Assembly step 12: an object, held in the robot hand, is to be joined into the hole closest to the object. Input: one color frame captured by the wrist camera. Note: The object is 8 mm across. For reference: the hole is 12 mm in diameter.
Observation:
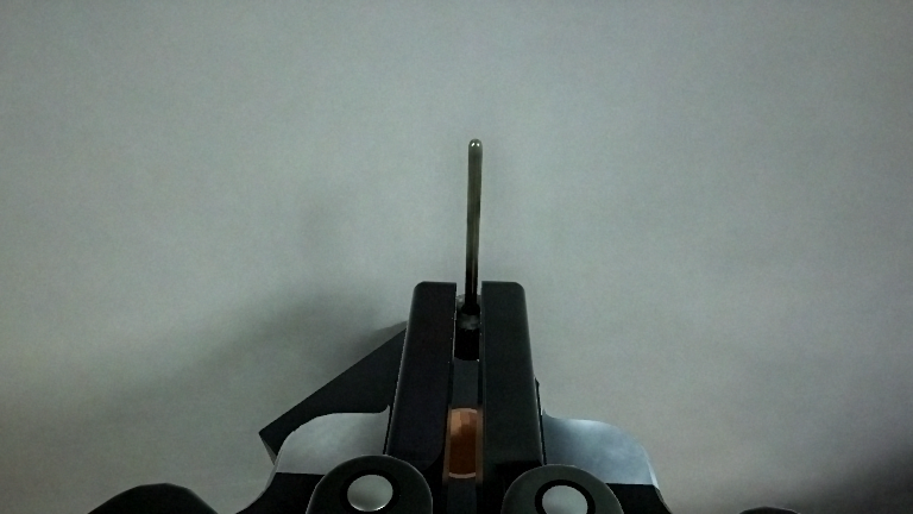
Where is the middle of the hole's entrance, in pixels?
[462, 441]
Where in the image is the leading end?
[469, 343]
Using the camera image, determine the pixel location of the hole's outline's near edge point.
[464, 474]
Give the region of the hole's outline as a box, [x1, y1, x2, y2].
[427, 411, 497, 474]
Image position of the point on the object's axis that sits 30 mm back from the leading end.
[474, 196]
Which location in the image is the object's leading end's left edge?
[445, 344]
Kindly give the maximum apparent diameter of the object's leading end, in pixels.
49 px
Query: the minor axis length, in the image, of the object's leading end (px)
37 px
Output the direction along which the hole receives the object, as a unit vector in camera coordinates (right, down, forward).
[0.05, 0.71, 0.70]
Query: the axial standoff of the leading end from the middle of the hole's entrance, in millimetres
16.7 mm
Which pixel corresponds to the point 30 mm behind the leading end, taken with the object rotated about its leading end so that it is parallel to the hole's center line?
[461, 201]
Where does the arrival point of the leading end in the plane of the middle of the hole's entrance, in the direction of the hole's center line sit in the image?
[472, 401]
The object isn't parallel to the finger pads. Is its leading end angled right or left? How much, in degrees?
0°
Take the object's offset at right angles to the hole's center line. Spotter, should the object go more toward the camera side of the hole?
Yes
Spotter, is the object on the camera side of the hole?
No
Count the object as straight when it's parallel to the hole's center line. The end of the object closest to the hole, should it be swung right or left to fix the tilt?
It should be swung right.
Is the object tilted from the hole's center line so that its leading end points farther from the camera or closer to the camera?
closer
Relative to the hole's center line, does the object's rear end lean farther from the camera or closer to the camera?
farther
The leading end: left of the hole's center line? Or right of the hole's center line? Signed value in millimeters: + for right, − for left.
+2.3
